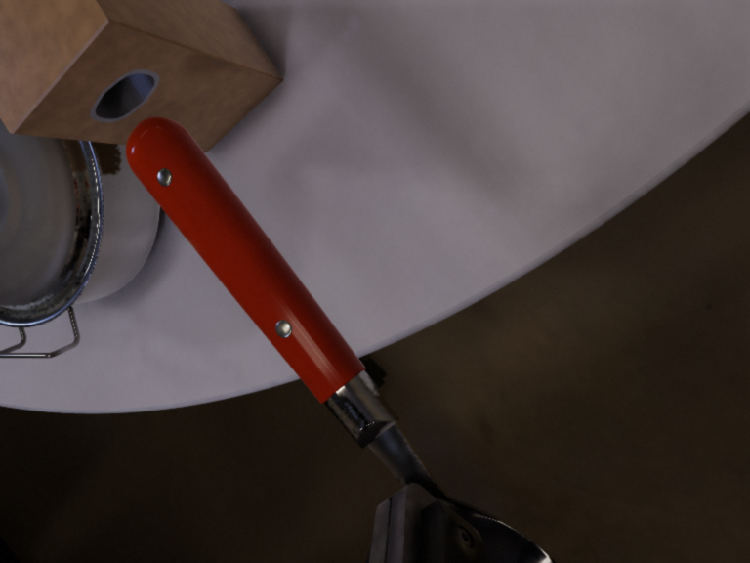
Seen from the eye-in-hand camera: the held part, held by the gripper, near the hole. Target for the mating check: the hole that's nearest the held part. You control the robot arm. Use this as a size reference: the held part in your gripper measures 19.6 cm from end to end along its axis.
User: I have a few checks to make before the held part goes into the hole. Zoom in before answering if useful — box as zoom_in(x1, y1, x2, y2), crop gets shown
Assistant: zoom_in(10, 0, 410, 400)
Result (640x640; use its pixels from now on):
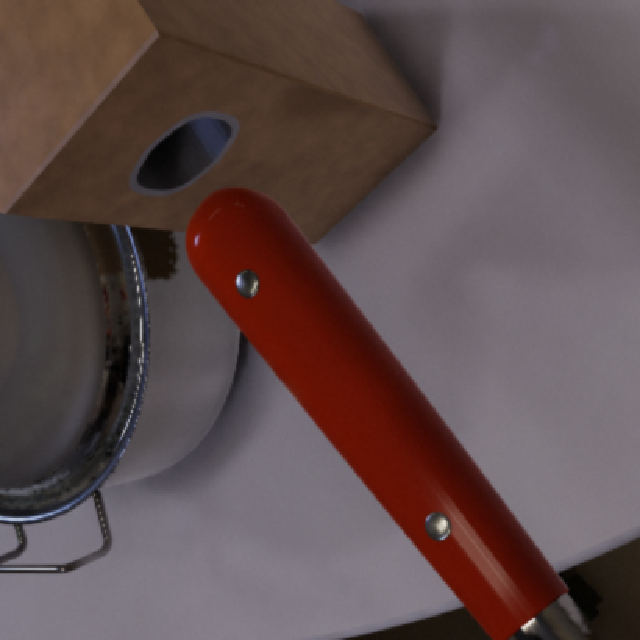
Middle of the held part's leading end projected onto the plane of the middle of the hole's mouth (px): (165, 134)

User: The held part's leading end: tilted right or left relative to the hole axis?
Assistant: Left

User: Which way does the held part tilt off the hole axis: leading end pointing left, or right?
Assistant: Left
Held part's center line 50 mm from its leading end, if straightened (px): (368, 450)
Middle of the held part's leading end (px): (209, 203)
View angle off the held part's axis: 59°
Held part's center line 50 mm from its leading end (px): (389, 431)

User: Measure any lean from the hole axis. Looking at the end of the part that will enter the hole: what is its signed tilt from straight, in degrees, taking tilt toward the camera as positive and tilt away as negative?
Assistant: -3°
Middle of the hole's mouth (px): (184, 155)
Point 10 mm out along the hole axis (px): (214, 200)

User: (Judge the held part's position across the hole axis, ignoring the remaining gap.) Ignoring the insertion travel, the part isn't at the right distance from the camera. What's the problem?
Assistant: It's too close to the camera.
